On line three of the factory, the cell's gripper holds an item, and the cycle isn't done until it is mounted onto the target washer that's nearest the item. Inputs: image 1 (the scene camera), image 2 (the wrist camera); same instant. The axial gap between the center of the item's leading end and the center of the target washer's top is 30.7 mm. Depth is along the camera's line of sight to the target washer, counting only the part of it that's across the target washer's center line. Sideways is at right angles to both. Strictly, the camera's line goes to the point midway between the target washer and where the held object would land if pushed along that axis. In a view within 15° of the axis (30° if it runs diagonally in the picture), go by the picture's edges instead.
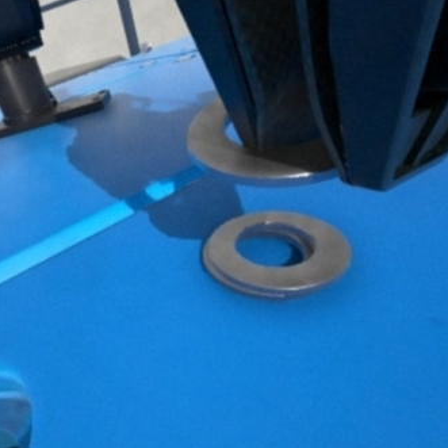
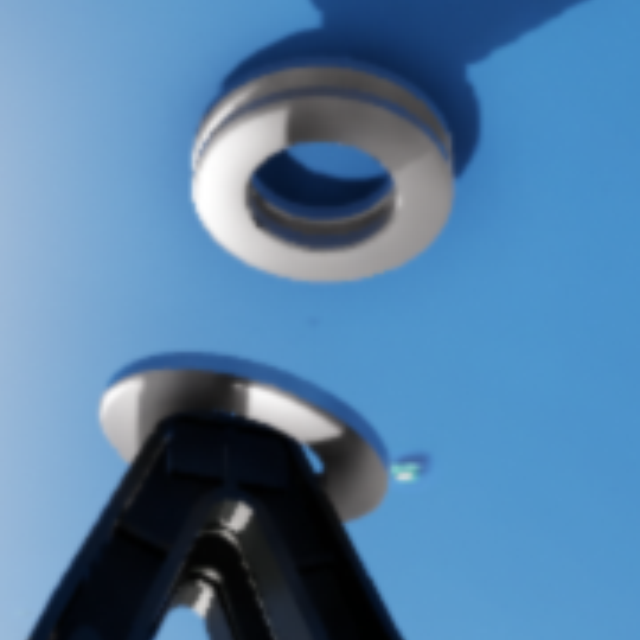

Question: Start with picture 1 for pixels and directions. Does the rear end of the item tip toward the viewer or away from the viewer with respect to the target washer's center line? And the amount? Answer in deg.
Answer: 13° toward

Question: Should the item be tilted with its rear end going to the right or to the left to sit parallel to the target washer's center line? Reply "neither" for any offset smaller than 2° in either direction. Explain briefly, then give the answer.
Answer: Leading end at (278, 129)
10 mm back along its center line: (283, 68)
If it were straight, that would be at (282, 63)
The difference has a component of 2.0 px to the right
At about 8.07 px/mm, that's 2.0 / 8.07 = 0.2 mm
Its rear end leans asin(0.2 / 10) = 1° that way, so its leading end points to the left
So: neither

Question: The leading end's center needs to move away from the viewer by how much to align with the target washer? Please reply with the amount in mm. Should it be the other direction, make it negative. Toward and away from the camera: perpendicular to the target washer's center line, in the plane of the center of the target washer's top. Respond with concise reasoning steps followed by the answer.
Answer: Picture 1: leading end at (278, 129), target washer at (272, 242)
Picture 2: leading end at (246, 434), target washer at (322, 199)
Let g be the gap along the axis, d the offset away from picture 1's camera, and s the offset to the right in picture 1
s ≈ 0.2 mm
In picture 1 it looks 19.4 mm out along the axis: 0.78 g + 0.62 d = 19.4
In picture 2 it looks -6.8 mm across the axis (right is positive): 0.91 d + 0.42 s = -6.8
Solving: g = 30.9 mm, d = -7.6 mm
So: +7.6
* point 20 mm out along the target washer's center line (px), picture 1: (276, 167)
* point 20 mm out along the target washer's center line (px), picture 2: (317, 334)
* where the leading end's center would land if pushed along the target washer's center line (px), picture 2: (263, 217)
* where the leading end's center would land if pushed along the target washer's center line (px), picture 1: (272, 262)

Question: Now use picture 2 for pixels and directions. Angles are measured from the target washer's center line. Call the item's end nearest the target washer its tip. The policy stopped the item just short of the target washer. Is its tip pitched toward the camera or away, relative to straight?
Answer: Its tip is pitched toward the camera.
